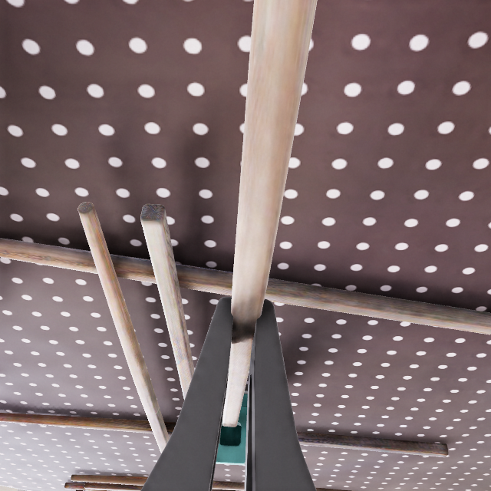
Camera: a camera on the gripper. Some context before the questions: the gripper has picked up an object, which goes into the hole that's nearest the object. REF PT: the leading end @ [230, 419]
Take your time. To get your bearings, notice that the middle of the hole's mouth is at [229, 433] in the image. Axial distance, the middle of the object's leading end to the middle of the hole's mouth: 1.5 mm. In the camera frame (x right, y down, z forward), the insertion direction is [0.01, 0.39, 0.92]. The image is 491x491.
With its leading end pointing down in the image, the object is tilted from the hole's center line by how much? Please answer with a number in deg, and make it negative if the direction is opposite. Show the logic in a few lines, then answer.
Leading end at [230, 419]
50 mm back along its center line: [233, 393]
If it were straight, that would be at [224, 405]
The difference has a component of 12.2 px up in the image
At about 2.89 px/mm, that's 12.2 / 2.89 = 4.2 mm
Its tail end leans asin(4.2 / 50) = 5° that way, so its leading end points down in the image
Answer: 5

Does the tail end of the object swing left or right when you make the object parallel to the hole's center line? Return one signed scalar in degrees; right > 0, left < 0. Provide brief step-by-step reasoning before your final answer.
Leading end at [230, 419]
50 mm back along its center line: [233, 393]
If it were straight, that would be at [224, 405]
The difference has a component of 8.8 px right
At about 2.81 px/mm, that's 8.8 / 2.81 = 3.1 mm
Its tail end leans asin(3.1 / 50) = 4° that way, so its leading end points left
Answer: -4

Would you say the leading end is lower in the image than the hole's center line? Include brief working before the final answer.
Leading end at [230, 419], hole at [229, 433]
Gap along the axis ≈ 1.5 mm
Pushed straight in, it lands at [230, 419]
Its miss has a component of 13.6 px up in the image
Scale that way ≈ 2.4 px/mm
Offset = 13.6 / 2.4 = 5.7 mm
Answer: No

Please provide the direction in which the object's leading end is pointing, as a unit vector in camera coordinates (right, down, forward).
[-0.05, 0.46, 0.88]

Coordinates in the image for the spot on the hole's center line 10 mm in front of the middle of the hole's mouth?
[228, 431]

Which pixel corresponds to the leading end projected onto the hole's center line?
[229, 433]
